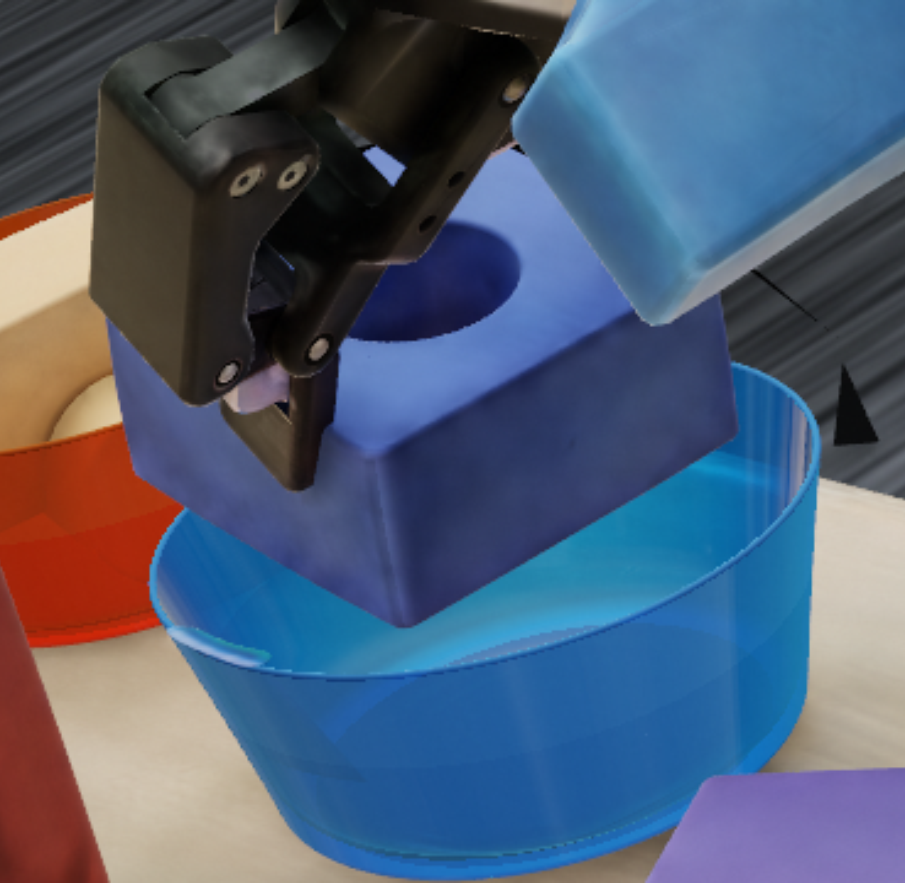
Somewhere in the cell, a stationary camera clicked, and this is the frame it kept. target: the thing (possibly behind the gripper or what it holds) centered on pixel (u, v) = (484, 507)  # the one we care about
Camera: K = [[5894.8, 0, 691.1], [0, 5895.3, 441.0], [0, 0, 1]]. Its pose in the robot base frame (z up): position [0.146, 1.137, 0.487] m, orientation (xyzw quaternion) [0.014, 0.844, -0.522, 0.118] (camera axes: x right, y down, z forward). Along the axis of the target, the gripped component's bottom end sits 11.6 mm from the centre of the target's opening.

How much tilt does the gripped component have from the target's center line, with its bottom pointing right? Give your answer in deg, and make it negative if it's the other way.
-4
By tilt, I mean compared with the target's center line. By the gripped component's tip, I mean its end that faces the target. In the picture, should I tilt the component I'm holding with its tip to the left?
No
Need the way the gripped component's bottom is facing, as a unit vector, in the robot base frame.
[0.11, -0.13, -0.99]
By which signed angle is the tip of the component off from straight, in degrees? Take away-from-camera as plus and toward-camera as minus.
+9°
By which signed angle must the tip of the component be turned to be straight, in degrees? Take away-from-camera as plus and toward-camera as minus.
-9°
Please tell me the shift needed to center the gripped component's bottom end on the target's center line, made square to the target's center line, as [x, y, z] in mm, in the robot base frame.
[-5.9, -1.4, 0.0]
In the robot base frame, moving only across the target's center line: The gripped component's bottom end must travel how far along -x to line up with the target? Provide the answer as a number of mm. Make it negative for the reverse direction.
6
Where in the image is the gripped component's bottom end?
(435, 457)
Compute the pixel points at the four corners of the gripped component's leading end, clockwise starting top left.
(127, 475), (470, 286), (748, 439), (398, 644)
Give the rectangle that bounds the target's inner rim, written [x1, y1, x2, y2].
[162, 353, 811, 677]
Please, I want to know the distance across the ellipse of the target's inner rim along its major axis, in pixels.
668
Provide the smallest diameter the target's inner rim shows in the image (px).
287
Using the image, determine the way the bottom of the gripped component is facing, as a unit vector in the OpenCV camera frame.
[0.12, 0.82, 0.55]
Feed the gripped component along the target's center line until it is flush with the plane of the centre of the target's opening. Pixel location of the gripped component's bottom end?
(451, 516)
